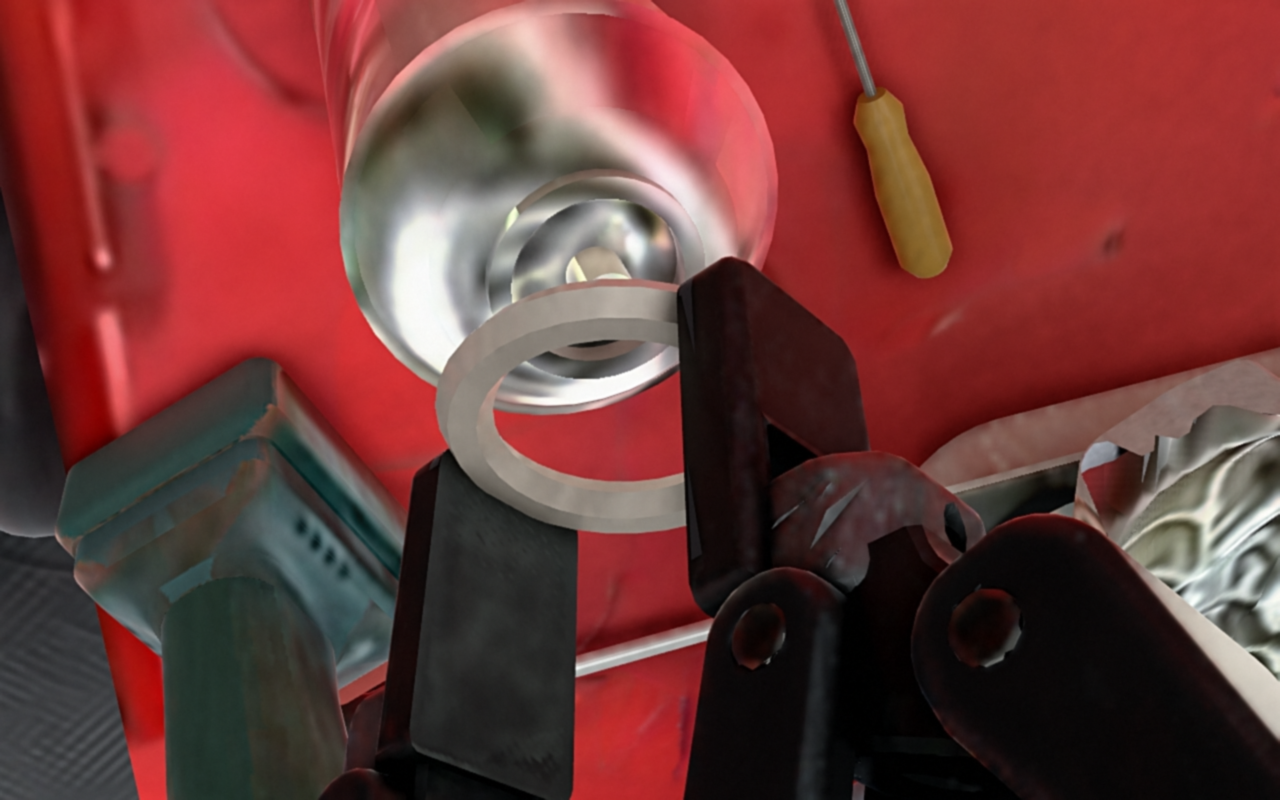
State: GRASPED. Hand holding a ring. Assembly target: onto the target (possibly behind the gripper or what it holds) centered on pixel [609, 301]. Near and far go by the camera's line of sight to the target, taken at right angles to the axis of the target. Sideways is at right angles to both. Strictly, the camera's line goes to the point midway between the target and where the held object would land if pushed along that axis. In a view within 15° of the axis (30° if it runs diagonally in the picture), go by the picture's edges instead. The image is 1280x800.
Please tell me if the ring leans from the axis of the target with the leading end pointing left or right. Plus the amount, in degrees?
right, 20 degrees

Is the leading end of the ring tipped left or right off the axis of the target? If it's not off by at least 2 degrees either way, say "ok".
right

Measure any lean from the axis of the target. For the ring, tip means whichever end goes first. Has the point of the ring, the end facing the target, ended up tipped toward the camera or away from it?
Toward the camera

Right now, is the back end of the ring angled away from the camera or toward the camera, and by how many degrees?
Away from the camera, 12 degrees
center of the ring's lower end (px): (620,399)
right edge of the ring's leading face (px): (792,362)
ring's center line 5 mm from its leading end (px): (620,433)
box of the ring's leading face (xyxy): [444, 272, 795, 500]
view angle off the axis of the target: 30 degrees
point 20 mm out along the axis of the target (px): (650,376)
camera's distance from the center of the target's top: 15.8 cm
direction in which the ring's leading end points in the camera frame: [0.00, -0.76, 0.64]
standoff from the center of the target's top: 23.6 mm
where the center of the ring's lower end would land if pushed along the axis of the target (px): (576,306)
